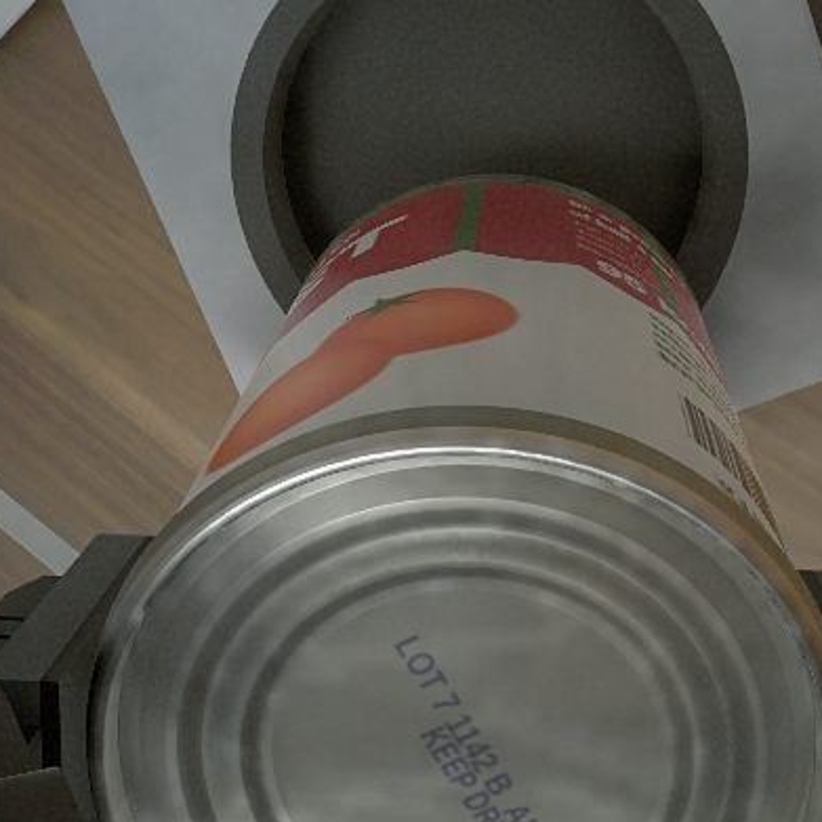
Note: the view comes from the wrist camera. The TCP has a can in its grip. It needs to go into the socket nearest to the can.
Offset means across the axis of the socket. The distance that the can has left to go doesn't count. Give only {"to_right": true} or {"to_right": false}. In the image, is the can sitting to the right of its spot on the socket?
{"to_right": true}
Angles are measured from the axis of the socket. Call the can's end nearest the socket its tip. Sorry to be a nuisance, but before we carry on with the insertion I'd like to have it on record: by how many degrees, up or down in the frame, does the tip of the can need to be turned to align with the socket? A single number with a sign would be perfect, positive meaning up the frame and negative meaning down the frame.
-5°
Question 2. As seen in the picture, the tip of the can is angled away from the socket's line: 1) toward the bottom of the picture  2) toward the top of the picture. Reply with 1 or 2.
2
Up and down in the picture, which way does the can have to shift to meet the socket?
Up
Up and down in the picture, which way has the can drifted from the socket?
Down
